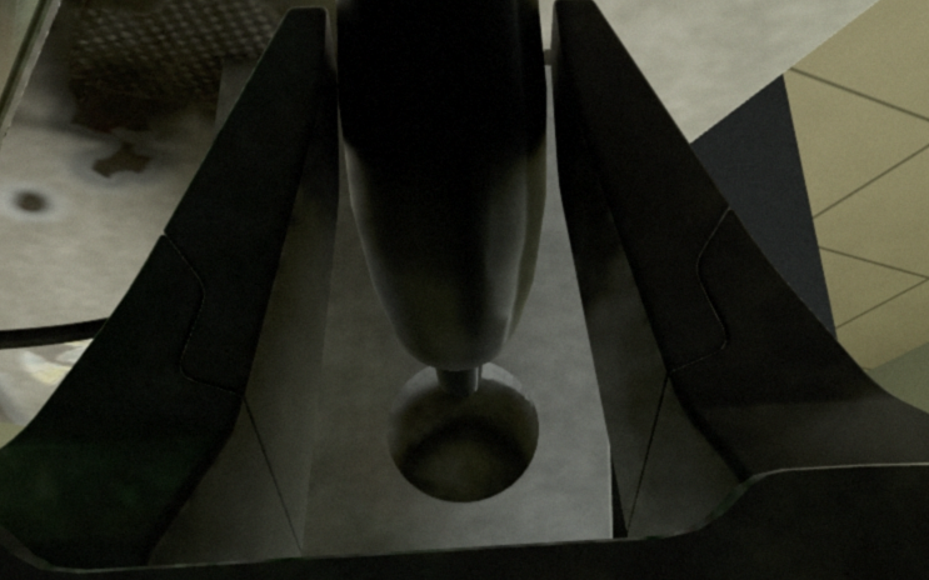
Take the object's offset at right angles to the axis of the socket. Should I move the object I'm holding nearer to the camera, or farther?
I should move it nearer.

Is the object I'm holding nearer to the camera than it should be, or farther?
It's farther than it should be.
